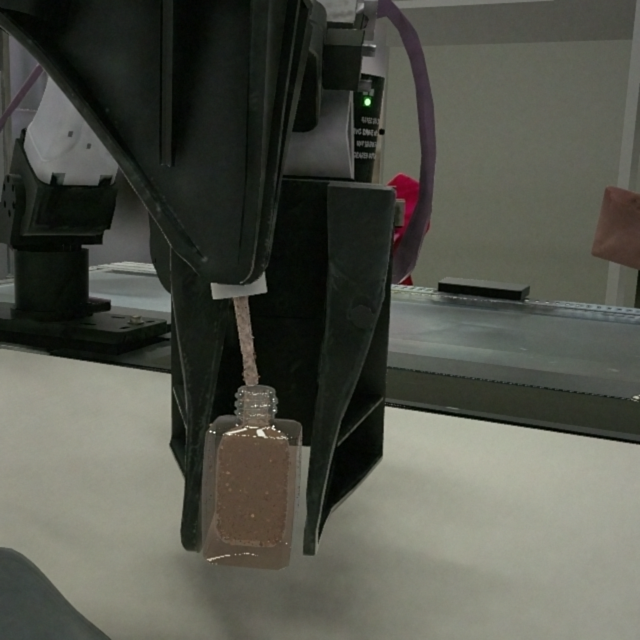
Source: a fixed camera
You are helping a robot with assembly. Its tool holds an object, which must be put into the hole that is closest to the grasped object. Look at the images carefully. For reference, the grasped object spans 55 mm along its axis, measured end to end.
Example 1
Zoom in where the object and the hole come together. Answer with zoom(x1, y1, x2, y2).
zoom(190, 280, 350, 440)
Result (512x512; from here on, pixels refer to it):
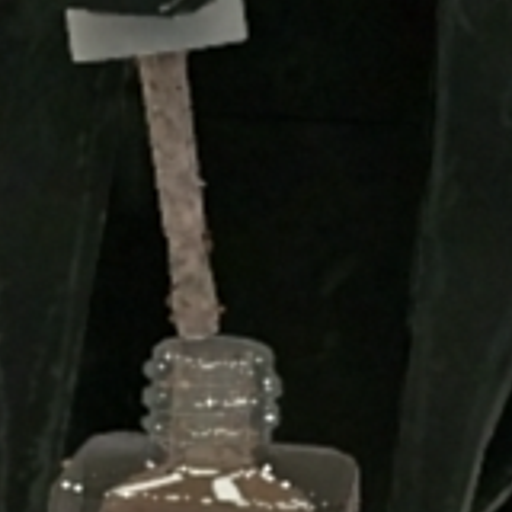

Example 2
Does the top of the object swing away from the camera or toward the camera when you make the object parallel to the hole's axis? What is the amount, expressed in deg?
toward, 7 degrees

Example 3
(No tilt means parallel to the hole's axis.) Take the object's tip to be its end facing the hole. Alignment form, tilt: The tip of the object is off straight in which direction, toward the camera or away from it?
The tip is off straight by 7° toward the camera.

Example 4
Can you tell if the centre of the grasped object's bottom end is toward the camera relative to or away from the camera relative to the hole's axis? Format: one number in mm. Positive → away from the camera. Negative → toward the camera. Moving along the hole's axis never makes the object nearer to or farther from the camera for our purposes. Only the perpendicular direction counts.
-5.2

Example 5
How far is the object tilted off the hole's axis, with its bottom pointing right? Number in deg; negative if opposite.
+9

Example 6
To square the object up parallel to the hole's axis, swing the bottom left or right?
left

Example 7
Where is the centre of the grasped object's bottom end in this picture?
(202, 339)

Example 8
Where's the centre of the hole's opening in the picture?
(213, 350)

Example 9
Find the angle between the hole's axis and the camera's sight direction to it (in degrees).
74 degrees

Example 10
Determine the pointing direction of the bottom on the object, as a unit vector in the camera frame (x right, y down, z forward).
[0.13, 0.99, 0.07]

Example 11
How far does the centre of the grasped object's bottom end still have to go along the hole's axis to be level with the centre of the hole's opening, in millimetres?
2.5 mm

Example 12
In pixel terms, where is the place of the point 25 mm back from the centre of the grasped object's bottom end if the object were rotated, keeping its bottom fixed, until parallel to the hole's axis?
(209, 50)

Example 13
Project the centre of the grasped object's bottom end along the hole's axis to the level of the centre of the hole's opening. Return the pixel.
(202, 366)

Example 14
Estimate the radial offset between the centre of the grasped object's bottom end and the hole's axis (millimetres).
5.3 mm
